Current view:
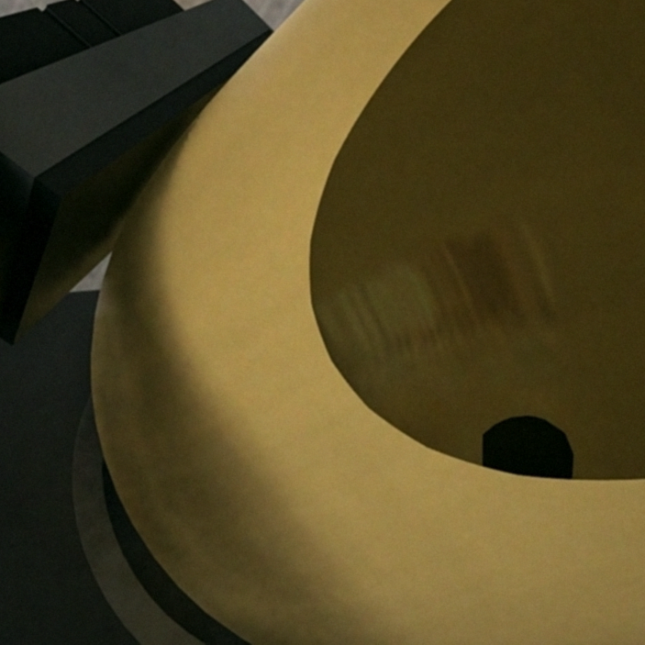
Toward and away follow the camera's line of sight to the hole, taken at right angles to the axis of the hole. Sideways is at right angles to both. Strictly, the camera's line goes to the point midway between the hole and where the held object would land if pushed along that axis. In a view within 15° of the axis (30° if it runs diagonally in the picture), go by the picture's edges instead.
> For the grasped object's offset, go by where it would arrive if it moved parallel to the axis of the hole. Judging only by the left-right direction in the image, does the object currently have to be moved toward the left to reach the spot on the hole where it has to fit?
No

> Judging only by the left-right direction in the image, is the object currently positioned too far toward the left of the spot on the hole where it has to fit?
Yes

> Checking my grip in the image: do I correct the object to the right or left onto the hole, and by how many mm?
Right, 5.4 mm

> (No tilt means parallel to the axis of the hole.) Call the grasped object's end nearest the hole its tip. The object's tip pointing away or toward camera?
away
